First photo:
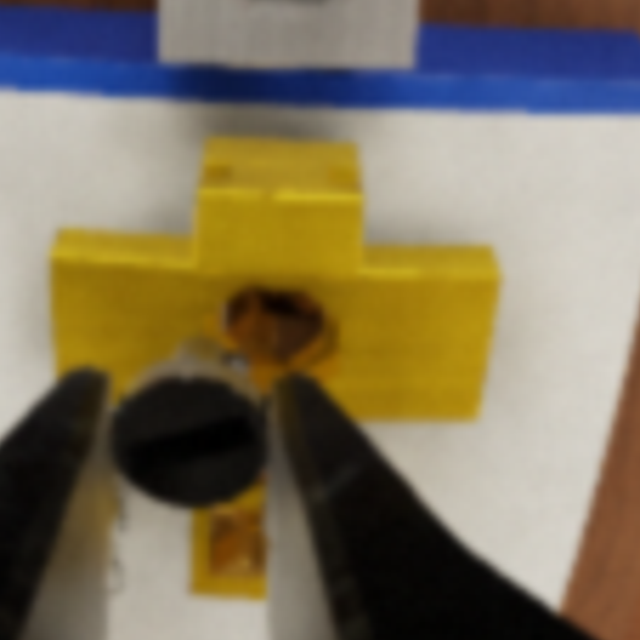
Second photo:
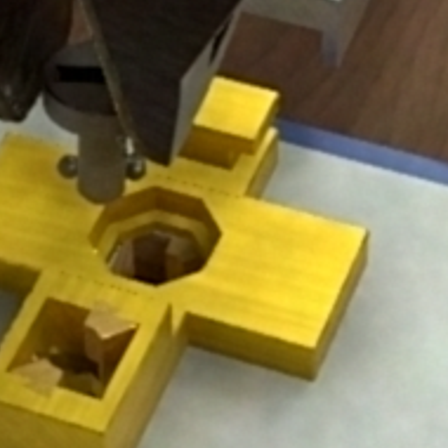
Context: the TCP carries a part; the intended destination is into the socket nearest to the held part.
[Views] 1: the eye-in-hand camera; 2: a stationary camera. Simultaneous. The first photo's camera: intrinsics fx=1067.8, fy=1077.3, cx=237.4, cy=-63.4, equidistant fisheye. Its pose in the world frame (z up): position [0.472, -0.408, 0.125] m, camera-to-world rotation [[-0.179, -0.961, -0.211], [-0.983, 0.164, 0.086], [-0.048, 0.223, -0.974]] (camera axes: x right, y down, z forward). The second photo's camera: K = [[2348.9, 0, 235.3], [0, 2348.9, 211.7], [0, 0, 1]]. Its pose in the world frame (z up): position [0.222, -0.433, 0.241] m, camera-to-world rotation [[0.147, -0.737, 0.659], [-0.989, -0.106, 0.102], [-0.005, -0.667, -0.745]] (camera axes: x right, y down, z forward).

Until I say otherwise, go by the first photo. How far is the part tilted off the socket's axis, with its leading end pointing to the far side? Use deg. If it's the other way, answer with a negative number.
9
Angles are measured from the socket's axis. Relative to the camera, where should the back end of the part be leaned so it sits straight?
Away from the camera
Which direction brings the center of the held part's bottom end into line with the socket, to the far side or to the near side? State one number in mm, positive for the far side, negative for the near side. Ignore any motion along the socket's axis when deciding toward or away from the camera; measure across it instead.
0.6
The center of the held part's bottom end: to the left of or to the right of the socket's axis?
Left
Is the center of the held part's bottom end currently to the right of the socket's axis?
No
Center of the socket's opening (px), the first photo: (271, 347)
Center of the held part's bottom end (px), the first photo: (201, 356)
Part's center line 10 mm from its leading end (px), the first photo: (195, 401)
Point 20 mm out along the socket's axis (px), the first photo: (266, 468)
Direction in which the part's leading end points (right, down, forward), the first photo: [0.03, -0.08, 1.00]
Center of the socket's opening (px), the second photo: (155, 235)
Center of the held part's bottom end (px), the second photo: (100, 196)
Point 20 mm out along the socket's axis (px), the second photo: (149, 120)
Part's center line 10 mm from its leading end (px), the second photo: (103, 131)
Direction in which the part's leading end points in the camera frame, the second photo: [-0.06, 0.76, 0.65]
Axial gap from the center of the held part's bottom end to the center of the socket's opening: 3.5 mm
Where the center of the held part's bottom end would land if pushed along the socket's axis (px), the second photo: (102, 215)
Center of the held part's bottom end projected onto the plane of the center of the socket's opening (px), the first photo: (204, 337)
